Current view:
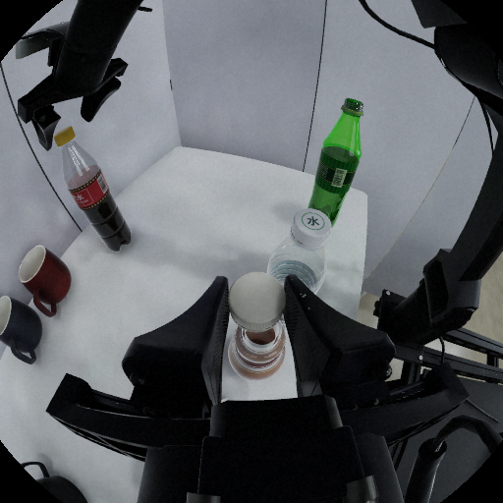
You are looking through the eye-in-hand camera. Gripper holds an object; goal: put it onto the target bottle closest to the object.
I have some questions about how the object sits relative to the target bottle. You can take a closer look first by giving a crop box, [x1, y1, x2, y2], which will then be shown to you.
[190, 250, 300, 360]
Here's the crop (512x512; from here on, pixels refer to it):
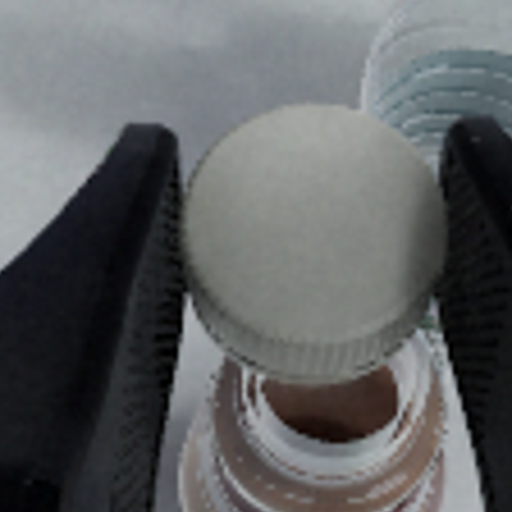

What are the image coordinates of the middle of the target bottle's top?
[337, 366]

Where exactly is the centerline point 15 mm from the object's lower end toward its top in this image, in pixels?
[313, 218]

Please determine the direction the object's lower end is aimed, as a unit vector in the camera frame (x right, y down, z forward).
[-0.01, 0.59, 0.81]

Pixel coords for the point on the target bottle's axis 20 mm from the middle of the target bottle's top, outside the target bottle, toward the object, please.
[346, 319]

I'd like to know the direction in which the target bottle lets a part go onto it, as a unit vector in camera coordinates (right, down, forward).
[-0.01, 0.59, 0.81]

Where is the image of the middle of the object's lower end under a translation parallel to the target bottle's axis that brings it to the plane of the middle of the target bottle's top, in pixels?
[307, 294]

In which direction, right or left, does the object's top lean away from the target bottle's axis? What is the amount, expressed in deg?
0°

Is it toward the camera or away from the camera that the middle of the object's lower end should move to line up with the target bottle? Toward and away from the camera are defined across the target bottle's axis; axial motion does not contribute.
Toward

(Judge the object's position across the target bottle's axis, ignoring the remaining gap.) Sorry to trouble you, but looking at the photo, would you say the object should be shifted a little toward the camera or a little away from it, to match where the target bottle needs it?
toward

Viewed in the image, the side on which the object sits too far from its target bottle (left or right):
Left

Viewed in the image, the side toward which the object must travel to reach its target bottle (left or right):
Right

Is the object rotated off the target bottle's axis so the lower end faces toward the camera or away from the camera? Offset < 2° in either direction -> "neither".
neither

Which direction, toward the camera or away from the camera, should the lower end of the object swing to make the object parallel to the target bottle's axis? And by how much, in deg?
0°
